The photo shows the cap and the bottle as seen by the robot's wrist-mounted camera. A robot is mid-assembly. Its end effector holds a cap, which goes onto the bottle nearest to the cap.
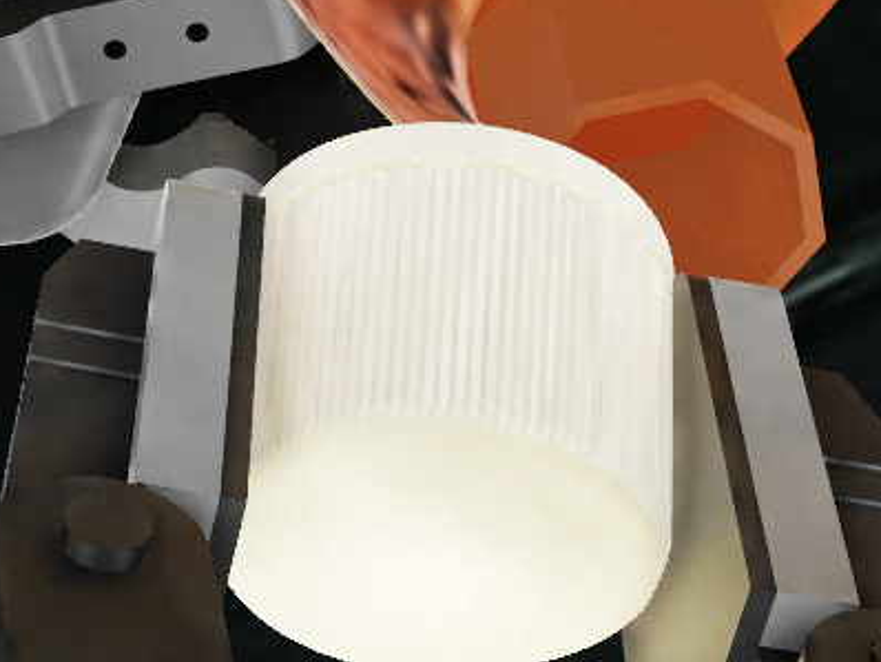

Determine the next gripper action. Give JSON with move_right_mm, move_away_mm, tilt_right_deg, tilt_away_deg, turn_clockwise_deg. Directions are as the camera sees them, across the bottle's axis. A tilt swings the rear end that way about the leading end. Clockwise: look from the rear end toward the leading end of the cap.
{"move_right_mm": 15.0, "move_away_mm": 4.5, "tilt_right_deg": 11, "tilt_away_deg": -11, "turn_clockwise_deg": 0}
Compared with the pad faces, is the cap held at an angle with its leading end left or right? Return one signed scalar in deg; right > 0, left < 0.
0
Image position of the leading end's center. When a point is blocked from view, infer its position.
(456, 260)
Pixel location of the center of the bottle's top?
(664, 221)
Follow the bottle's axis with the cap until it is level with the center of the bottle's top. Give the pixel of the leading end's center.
(449, 220)
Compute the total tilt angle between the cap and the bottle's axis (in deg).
15 degrees
